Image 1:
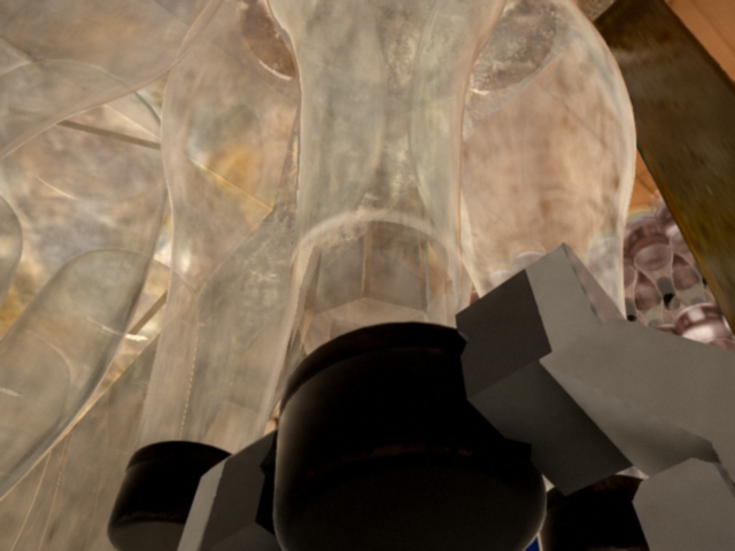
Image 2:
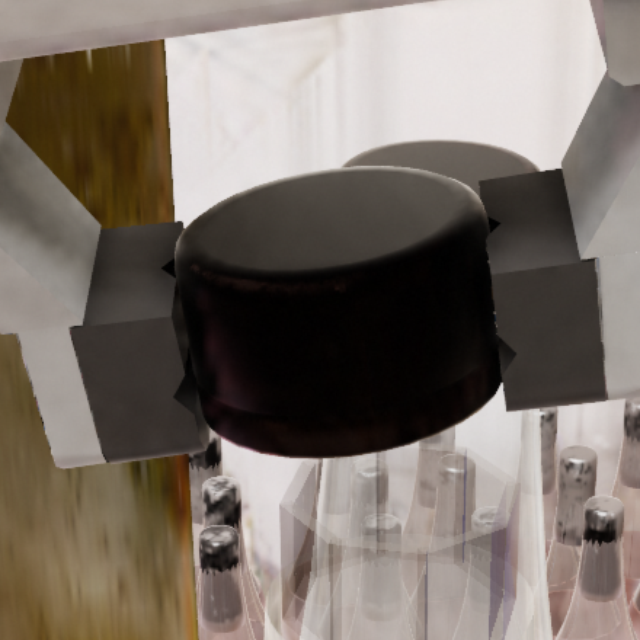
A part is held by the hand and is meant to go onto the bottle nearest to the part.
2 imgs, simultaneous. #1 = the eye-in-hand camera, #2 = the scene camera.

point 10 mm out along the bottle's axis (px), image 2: [401, 403]
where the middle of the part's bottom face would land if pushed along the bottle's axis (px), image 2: [353, 494]

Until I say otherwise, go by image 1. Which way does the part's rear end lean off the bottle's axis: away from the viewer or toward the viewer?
toward
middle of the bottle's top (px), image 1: [372, 349]
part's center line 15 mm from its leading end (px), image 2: [331, 243]
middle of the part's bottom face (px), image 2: [352, 385]
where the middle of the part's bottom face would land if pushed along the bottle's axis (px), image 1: [397, 335]
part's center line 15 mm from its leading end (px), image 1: [409, 512]

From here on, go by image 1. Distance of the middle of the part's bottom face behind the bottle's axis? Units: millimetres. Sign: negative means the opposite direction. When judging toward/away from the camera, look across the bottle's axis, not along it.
-3.2

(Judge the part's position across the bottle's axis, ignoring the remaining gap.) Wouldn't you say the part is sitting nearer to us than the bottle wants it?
Yes
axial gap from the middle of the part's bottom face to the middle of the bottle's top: 12.0 mm
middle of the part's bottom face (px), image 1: [397, 406]

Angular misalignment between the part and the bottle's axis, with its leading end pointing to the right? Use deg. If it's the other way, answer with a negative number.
-5

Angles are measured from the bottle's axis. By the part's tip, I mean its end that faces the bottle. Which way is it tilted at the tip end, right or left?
left
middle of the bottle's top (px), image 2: [401, 493]
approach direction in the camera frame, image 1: [0.04, -0.68, 0.73]

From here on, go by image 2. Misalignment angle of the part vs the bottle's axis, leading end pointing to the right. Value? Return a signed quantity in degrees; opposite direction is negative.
7

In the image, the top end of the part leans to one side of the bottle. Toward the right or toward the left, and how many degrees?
Toward the left, 7°

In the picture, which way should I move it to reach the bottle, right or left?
right

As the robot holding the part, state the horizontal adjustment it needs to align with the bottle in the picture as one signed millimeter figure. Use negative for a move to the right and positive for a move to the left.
-4.8 mm
